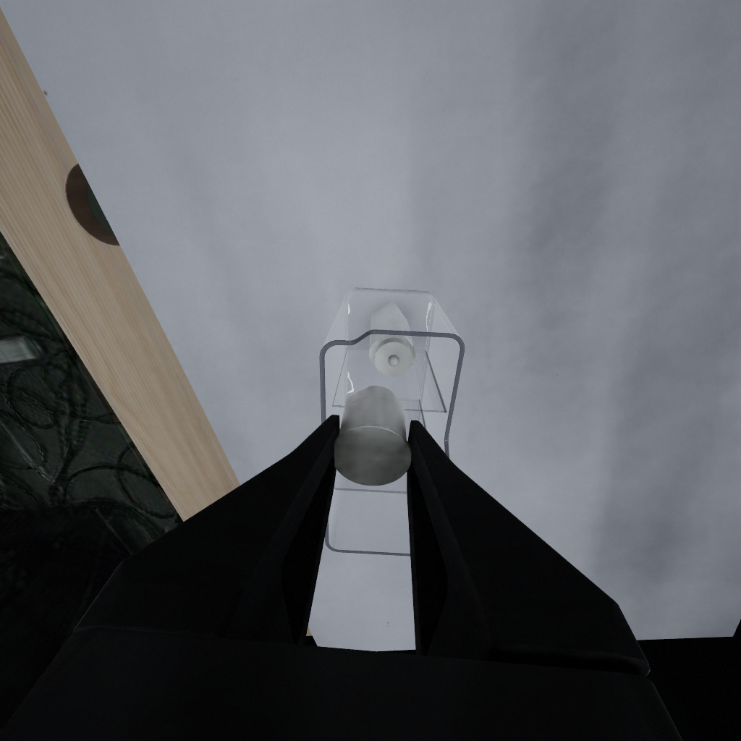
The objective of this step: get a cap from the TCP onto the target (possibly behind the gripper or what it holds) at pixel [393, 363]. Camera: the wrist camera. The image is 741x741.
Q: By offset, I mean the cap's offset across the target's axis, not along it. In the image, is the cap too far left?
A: Yes
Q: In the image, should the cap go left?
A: No
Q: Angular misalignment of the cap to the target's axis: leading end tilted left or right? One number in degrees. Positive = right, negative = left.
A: 1.2
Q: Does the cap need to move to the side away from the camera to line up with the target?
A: No
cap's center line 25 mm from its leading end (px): (371, 455)
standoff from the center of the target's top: 0.0342 m
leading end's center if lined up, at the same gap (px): (396, 399)
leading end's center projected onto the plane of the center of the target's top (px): (375, 372)
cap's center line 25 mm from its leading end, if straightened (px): (372, 452)
